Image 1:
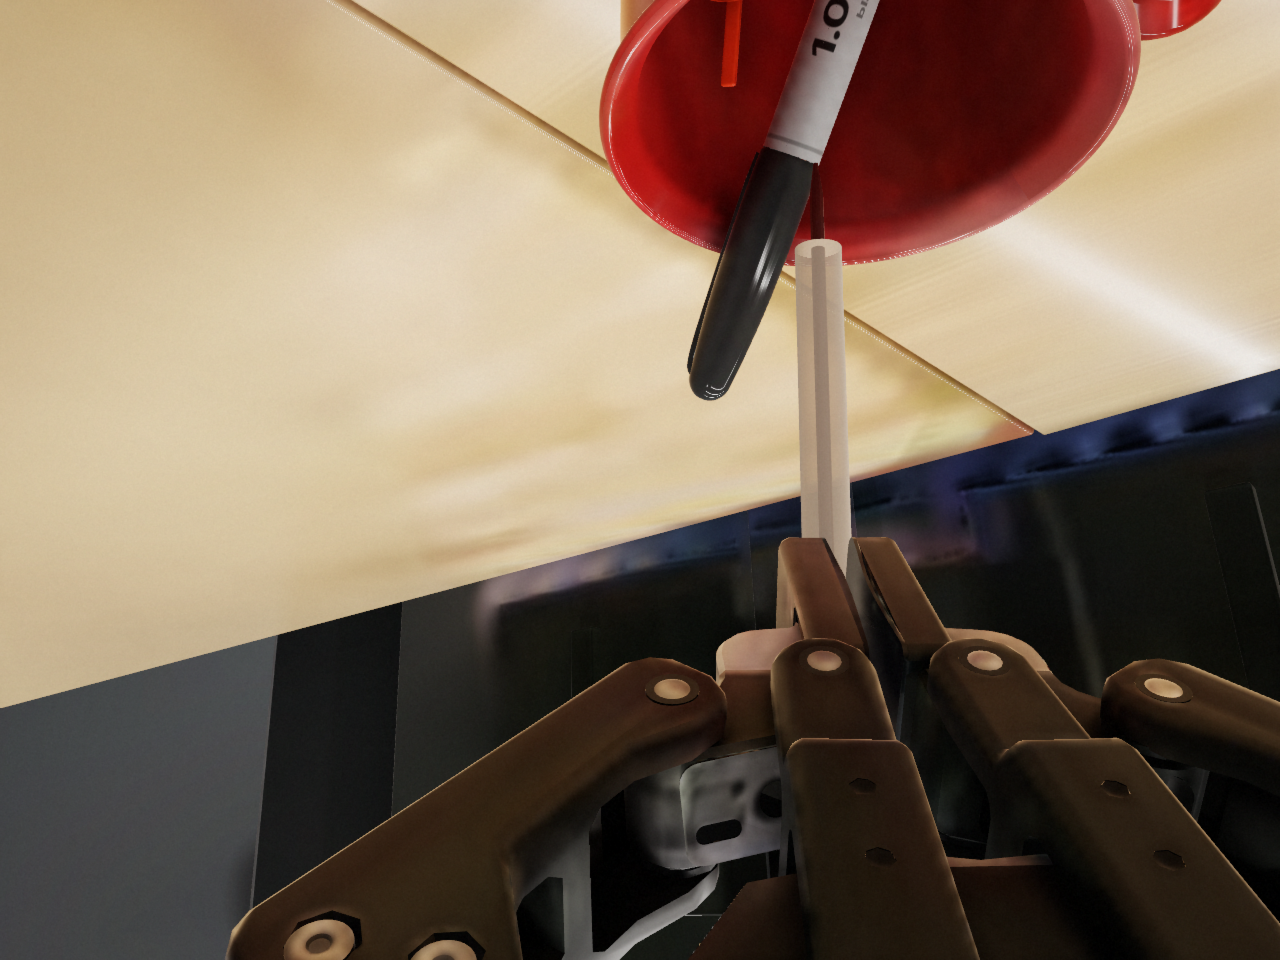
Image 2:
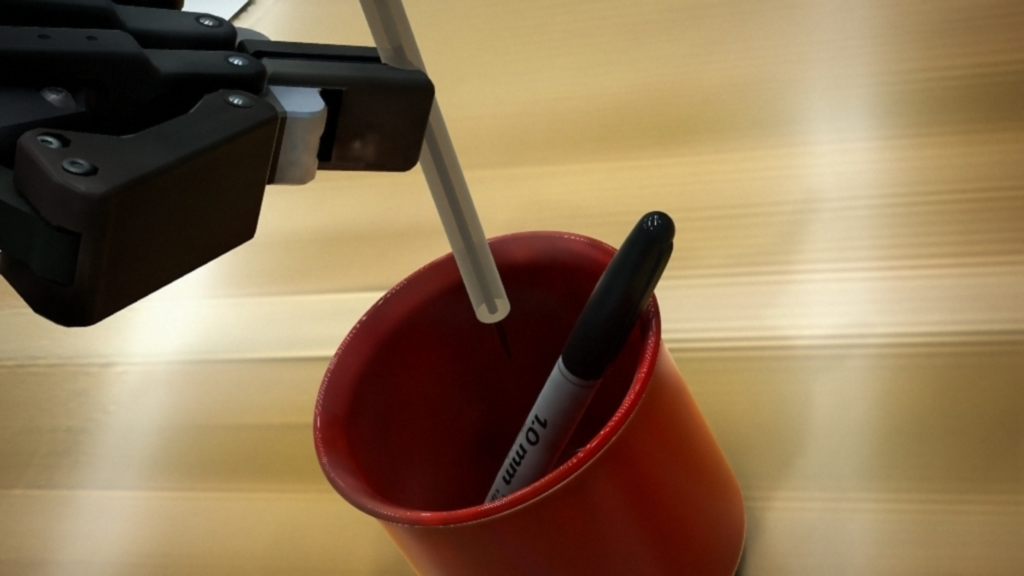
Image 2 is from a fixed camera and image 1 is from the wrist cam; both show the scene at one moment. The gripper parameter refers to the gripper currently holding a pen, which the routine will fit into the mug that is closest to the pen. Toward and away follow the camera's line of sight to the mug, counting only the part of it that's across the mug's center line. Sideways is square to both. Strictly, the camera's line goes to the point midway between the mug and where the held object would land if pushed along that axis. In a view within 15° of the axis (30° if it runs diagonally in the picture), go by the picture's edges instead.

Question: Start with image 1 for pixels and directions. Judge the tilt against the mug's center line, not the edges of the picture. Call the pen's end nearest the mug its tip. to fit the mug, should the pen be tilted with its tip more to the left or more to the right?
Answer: left
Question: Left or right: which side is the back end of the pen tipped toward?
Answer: Left
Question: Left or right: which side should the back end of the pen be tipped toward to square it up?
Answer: Right
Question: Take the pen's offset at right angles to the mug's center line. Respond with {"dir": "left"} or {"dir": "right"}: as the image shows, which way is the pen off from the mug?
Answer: {"dir": "left"}
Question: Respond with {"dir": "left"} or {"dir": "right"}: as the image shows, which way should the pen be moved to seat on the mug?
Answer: {"dir": "right"}
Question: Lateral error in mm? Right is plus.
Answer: -7.7 mm
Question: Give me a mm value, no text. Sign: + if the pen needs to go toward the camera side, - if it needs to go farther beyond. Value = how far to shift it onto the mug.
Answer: 4.9
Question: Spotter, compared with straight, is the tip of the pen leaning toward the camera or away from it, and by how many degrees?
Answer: Toward the camera, 8.1°
